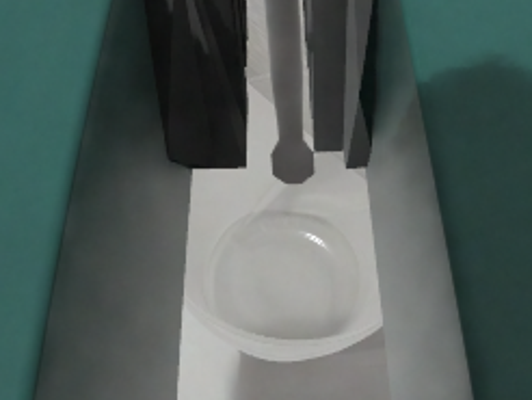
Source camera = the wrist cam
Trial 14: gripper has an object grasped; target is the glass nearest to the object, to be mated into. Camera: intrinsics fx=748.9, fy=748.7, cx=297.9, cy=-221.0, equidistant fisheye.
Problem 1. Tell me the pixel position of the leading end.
(294, 182)
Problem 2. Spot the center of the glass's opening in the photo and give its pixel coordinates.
(297, 200)
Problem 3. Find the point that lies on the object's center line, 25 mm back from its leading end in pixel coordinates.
(290, 123)
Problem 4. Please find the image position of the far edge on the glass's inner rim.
(309, 76)
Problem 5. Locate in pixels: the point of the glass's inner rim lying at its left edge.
(152, 183)
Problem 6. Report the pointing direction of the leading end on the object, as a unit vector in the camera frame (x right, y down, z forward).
[0.03, 0.84, 0.54]
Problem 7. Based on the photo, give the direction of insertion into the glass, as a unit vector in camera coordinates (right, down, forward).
[-0.03, 0.77, 0.64]
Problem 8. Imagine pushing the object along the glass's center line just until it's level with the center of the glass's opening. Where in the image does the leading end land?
(292, 201)
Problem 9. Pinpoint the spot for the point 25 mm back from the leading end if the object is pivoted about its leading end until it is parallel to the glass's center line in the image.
(298, 138)
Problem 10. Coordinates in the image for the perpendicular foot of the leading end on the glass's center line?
(299, 182)
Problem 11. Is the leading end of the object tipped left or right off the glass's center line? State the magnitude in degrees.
4 deg right
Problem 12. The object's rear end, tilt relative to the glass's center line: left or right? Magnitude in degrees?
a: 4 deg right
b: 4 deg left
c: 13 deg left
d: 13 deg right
b
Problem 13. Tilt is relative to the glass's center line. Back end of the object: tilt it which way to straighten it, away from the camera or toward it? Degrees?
Toward the camera, 7°
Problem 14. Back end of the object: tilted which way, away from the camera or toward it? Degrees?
Away from the camera, 7°
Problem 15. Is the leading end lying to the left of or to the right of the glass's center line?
Left
